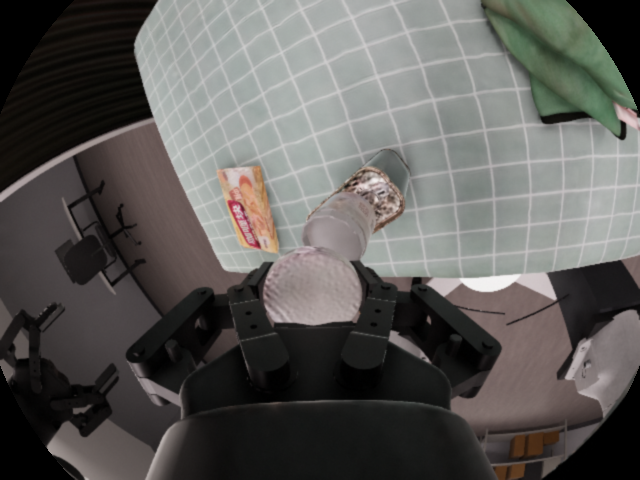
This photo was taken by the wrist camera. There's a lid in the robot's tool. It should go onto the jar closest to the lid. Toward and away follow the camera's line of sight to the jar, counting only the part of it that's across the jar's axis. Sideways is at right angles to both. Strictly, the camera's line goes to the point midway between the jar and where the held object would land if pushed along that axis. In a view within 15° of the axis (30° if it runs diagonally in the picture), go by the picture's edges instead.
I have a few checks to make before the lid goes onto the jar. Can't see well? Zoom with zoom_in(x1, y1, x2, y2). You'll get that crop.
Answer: zoom_in(230, 140, 430, 340)
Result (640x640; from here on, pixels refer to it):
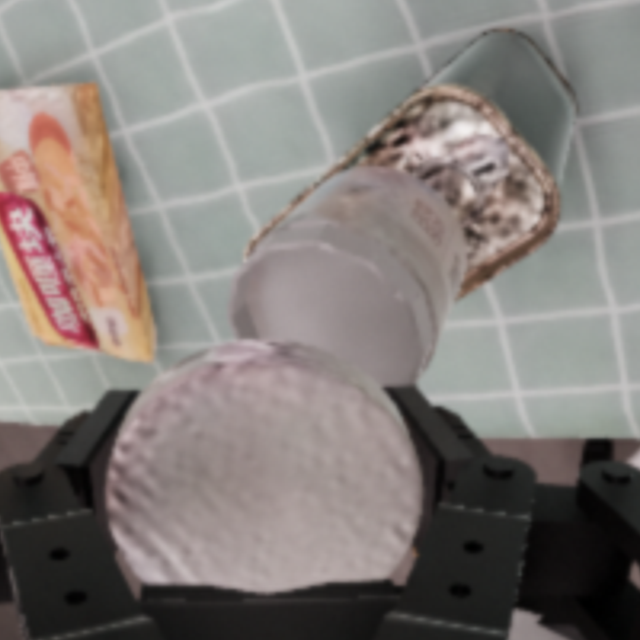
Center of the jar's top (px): [321, 335]
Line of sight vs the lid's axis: 31 degrees
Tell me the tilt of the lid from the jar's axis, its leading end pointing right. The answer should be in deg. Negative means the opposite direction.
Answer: -16
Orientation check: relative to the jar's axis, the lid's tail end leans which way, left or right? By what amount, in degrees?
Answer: Right, 16 degrees
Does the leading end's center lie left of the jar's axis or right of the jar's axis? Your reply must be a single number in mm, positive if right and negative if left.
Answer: +6.4
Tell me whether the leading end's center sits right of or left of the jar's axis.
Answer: Right
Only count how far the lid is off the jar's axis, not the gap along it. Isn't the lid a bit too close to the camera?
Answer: Yes
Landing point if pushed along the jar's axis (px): [351, 341]
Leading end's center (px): [263, 478]
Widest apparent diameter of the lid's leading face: 298 px
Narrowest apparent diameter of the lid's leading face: 255 px
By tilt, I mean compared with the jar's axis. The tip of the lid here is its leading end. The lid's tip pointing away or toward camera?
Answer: away
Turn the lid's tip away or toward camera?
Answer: toward
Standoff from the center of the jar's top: 45.4 mm
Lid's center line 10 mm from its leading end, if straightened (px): [238, 517]
